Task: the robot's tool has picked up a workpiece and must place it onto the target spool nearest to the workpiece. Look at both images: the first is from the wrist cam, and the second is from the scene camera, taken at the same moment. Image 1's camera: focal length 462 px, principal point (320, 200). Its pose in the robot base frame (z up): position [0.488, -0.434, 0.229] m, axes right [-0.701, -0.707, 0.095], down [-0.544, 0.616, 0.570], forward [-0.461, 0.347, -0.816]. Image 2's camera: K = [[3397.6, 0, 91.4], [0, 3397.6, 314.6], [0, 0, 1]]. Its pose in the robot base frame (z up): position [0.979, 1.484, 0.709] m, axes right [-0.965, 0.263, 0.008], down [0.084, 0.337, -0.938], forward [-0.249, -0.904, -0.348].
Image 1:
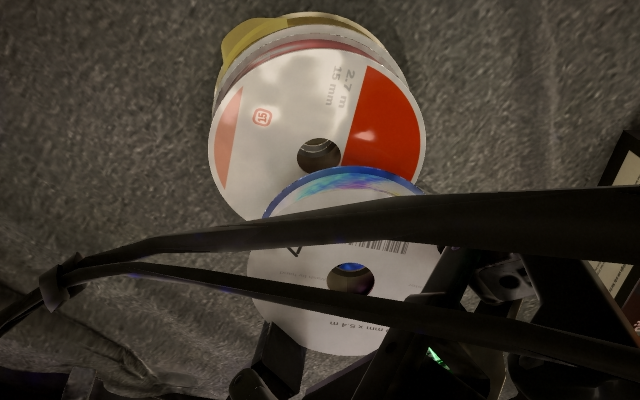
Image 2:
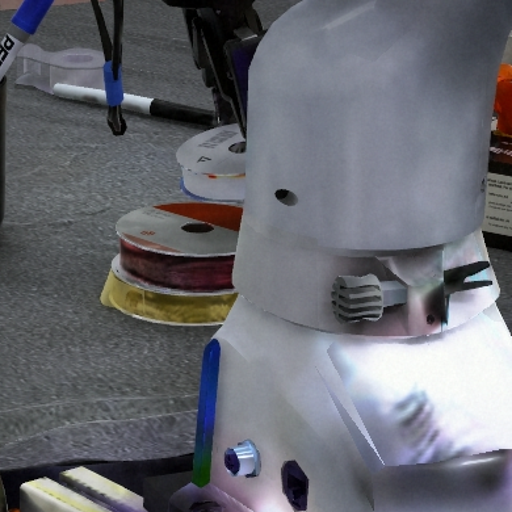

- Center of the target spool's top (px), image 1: (318, 158)
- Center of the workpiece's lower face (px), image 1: (350, 252)
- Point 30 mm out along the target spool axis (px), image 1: (325, 195)
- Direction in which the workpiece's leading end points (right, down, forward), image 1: [0.04, -0.48, 0.87]
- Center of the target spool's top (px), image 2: (197, 227)
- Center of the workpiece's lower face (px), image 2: (248, 176)
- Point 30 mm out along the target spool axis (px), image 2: (198, 179)
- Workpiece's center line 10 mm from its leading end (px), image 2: (246, 161)
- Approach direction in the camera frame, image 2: [-0.01, 0.94, 0.35]
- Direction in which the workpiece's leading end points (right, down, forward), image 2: [0.15, 0.90, 0.40]
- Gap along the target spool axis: 33.7 mm
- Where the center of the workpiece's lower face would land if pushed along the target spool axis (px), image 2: (246, 229)
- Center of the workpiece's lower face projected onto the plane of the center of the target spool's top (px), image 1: (340, 207)
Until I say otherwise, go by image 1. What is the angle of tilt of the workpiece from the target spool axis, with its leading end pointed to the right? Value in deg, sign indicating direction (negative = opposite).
+6
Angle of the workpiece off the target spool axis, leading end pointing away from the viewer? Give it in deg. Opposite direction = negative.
+7
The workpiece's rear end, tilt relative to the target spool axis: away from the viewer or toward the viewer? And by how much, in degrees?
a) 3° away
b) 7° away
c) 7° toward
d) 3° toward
c
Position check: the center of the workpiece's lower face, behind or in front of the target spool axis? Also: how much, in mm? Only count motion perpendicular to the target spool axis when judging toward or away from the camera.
29.3 mm behind
